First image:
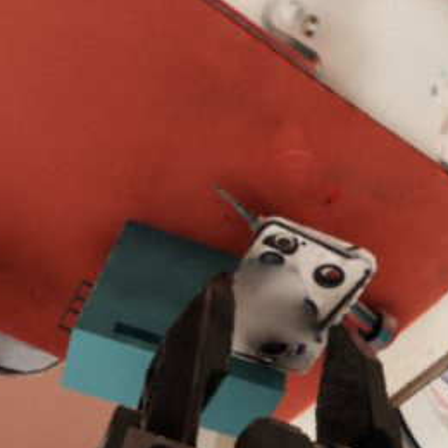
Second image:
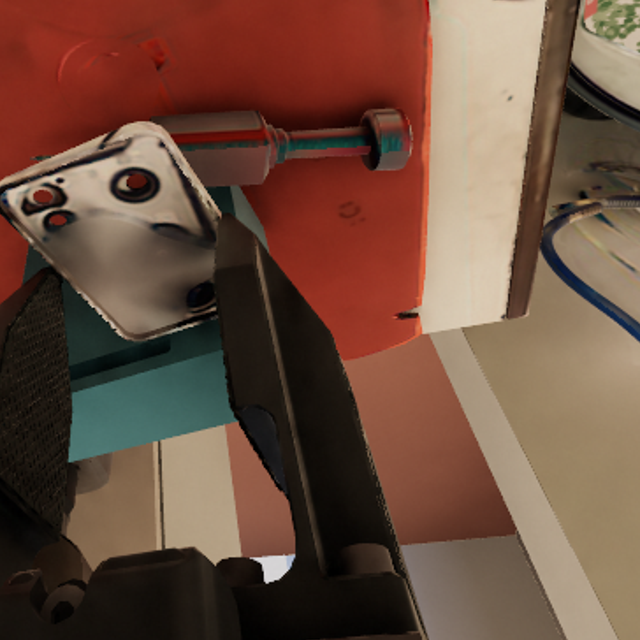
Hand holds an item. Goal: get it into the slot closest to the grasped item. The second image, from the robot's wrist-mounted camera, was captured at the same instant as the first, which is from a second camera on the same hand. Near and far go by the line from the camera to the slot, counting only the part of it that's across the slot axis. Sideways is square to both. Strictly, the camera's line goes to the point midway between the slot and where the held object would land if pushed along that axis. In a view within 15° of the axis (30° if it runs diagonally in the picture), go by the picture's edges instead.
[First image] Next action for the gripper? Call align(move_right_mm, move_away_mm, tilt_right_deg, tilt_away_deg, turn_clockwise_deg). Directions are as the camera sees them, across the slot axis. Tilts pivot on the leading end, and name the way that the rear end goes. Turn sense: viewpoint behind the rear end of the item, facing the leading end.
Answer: align(-29.1, -8.2, -1, 1, 1)

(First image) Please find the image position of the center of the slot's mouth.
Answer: [172, 344]

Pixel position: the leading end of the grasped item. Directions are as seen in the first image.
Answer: [253, 360]

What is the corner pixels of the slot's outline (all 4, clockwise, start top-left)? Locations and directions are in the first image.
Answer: [116, 321], [228, 356], [226, 366], [112, 331]

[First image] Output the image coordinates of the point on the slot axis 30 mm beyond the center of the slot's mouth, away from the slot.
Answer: [195, 286]

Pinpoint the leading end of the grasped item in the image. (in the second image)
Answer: [199, 320]

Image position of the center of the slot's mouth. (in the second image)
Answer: [100, 364]

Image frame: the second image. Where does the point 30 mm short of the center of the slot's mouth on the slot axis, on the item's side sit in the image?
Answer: [36, 303]

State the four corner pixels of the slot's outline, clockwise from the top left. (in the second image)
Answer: [37, 375], [169, 335], [170, 351], [35, 391]

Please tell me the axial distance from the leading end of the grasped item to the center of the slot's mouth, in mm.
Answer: 1.7 mm

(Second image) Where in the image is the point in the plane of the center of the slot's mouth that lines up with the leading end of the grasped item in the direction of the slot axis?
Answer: [202, 323]

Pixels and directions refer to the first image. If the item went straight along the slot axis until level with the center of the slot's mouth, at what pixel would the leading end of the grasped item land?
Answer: [252, 362]
